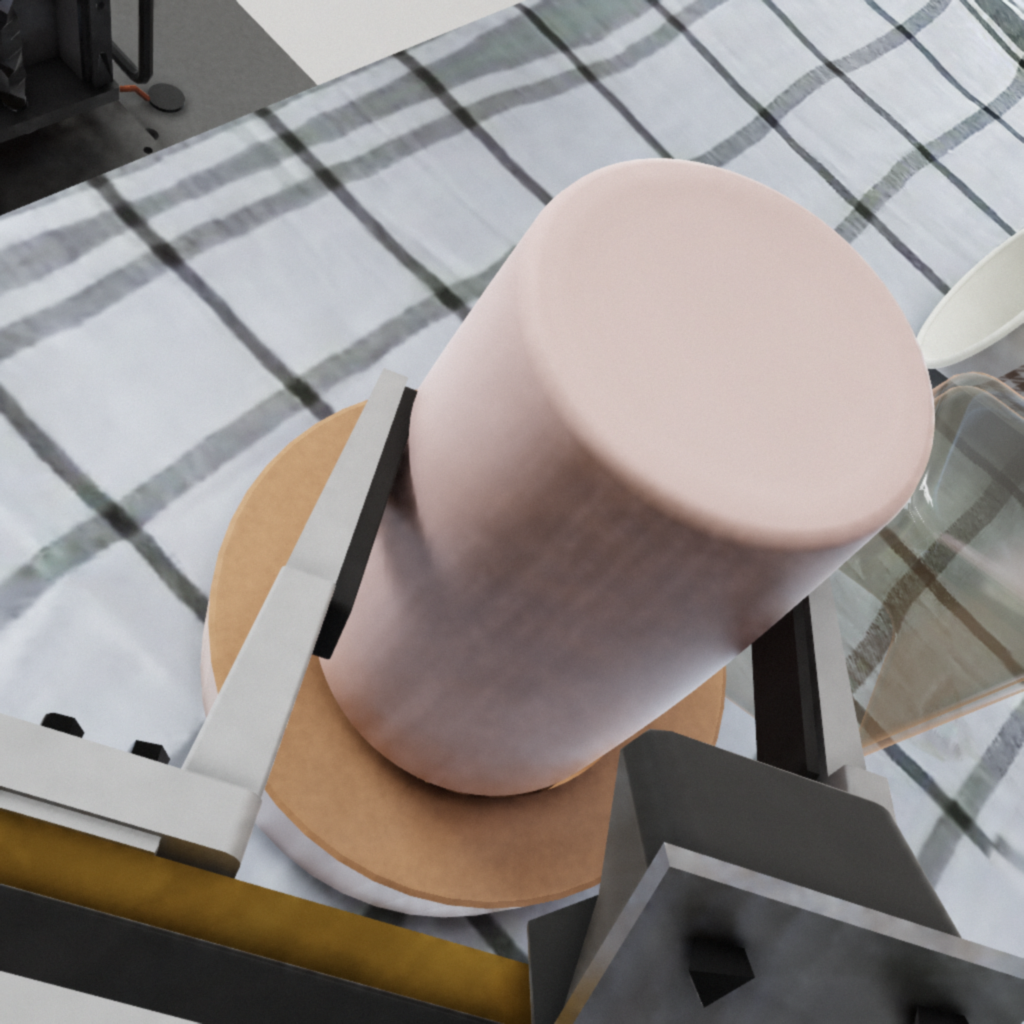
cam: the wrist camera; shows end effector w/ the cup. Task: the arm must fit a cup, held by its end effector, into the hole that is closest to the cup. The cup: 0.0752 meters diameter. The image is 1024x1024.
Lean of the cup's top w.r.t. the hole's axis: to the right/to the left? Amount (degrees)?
0.3 deg left
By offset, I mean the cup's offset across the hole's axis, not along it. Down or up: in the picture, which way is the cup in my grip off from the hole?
down
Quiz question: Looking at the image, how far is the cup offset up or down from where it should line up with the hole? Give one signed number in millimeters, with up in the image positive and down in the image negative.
-3 mm
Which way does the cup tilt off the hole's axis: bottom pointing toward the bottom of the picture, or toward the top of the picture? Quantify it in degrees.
1.1 deg down
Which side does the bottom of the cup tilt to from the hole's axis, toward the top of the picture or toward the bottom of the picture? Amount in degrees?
1.1 deg down
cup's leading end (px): (485, 620)
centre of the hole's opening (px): (490, 617)
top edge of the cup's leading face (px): (486, 471)
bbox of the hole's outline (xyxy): [314, 462, 647, 797]
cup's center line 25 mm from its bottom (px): (523, 578)
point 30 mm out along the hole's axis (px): (536, 570)
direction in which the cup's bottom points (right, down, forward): [-0.32, 0.43, 0.84]
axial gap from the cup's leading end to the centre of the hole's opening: 0.006 m
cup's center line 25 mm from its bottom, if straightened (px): (523, 580)
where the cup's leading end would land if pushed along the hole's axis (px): (477, 628)
